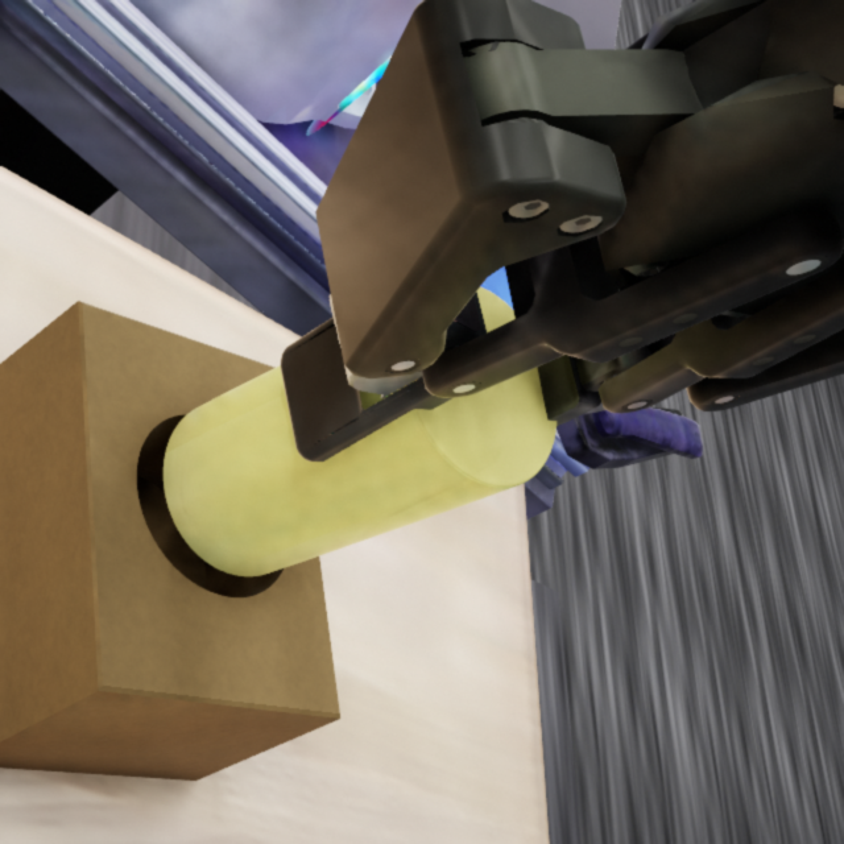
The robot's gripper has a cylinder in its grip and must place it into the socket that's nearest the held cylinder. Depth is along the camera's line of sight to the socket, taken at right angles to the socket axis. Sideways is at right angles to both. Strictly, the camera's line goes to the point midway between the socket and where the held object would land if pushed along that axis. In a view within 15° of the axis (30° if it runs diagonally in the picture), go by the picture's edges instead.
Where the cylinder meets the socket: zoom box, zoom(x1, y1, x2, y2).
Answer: zoom(60, 250, 440, 630)
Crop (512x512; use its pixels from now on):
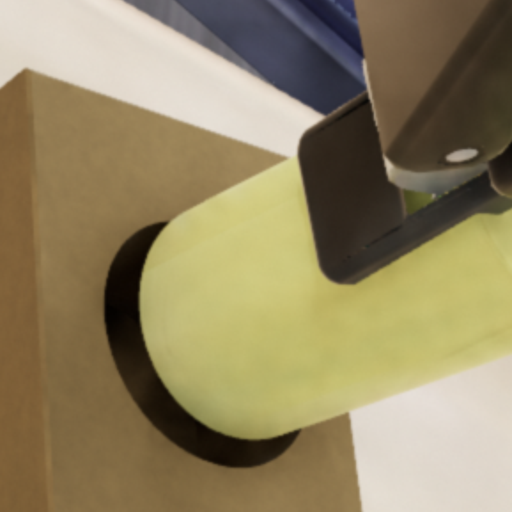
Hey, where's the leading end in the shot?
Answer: (239, 320)
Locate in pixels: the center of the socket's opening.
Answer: (211, 342)
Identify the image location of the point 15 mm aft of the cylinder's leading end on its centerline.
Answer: (295, 295)
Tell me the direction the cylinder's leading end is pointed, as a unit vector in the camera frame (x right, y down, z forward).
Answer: [-0.66, 0.29, 0.69]
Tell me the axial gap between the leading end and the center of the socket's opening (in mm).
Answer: 4
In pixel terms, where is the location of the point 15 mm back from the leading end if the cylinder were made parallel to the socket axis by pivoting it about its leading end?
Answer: (301, 282)
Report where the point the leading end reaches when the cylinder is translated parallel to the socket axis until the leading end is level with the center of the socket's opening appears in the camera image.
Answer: (222, 330)
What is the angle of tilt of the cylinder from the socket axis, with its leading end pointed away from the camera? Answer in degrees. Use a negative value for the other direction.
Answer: 9
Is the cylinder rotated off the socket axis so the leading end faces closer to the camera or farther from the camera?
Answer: farther
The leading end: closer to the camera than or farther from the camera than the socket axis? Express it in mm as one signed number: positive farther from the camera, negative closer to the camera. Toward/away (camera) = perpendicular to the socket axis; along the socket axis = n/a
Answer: 4
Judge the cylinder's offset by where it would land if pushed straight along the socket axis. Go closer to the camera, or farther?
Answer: Closer.
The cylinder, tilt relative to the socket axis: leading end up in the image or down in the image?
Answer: up
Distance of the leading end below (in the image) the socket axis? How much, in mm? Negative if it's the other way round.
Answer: -1
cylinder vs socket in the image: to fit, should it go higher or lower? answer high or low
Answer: low
